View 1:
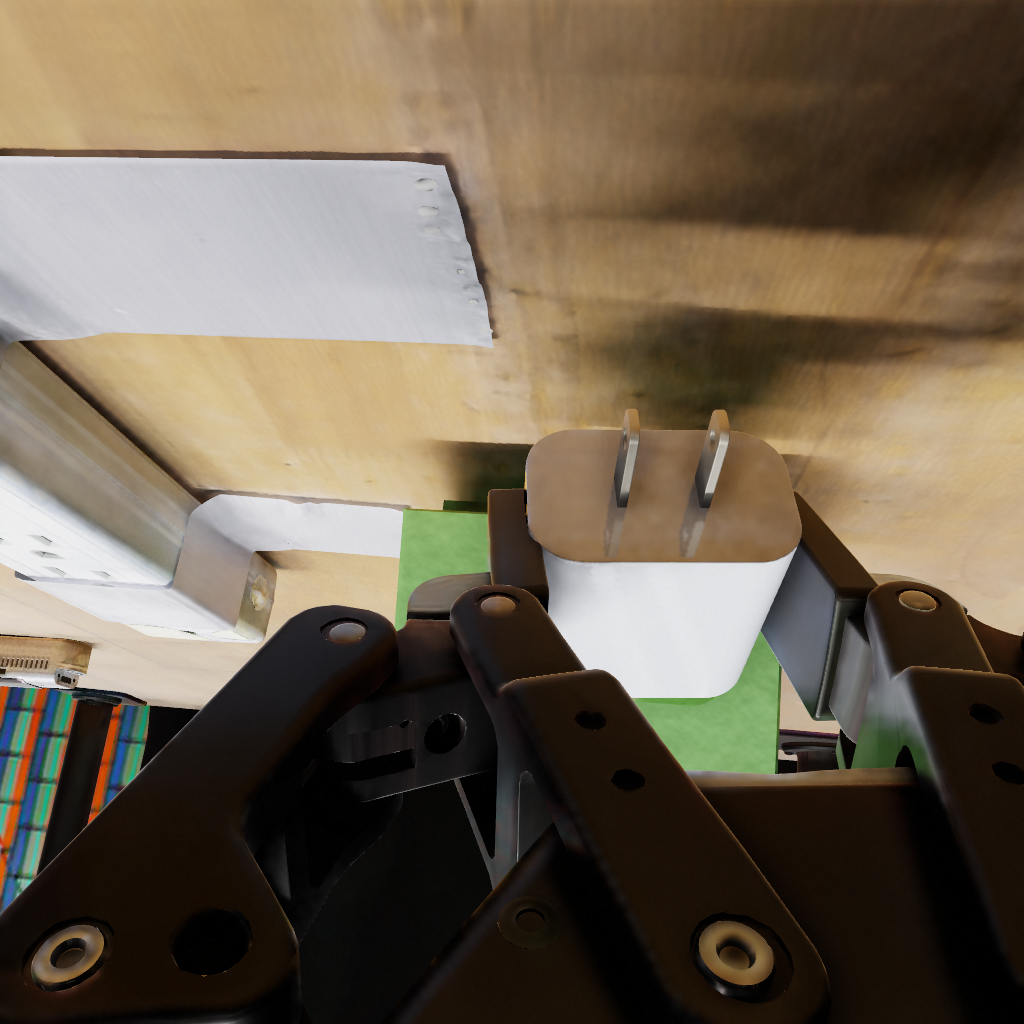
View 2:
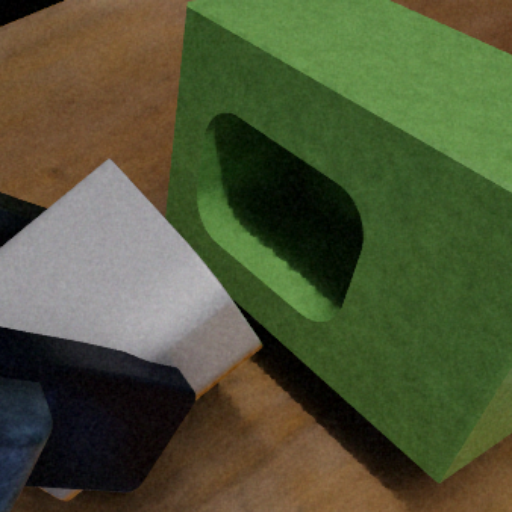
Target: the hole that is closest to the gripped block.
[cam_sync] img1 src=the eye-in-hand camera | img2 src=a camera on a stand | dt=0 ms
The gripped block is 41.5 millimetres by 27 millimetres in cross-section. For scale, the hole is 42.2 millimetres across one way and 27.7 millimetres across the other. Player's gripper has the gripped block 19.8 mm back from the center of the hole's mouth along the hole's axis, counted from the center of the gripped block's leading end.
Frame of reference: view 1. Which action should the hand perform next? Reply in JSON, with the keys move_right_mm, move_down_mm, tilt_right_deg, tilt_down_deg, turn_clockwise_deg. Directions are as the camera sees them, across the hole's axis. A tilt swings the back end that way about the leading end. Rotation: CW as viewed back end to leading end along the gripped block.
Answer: {"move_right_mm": 0.3, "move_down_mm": 0.5, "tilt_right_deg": -8, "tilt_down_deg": 33, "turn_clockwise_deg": 6}
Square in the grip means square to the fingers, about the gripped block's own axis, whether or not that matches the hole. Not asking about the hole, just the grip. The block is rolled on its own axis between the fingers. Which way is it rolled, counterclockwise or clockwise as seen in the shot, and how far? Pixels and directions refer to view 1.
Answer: Clockwise, 1.5°
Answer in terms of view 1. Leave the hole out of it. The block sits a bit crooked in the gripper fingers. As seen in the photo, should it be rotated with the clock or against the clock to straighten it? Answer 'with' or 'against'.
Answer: against
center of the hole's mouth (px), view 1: (629, 633)
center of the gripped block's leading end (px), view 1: (627, 633)
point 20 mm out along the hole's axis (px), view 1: (628, 636)
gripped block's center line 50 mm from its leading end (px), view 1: (669, 455)
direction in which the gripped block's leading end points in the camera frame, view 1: [-0.03, 0.63, 0.78]
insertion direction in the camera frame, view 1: [0.13, 0.10, 0.99]
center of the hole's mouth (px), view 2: (269, 217)
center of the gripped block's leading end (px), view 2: (184, 250)
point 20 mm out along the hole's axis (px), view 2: (182, 247)
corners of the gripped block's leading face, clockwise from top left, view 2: (97, 143), (211, 268), (275, 362), (165, 237)
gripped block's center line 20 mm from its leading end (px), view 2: (93, 323)
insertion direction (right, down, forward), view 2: [0.81, -0.36, 0.47]
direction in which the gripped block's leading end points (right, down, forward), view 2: [0.78, -0.62, -0.05]
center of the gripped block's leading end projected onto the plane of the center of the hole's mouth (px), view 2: (270, 219)
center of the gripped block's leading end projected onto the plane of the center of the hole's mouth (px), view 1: (628, 631)
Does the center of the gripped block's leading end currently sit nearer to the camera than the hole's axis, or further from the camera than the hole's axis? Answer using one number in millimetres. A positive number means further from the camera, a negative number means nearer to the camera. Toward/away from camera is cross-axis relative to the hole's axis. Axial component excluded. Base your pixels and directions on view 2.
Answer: 0
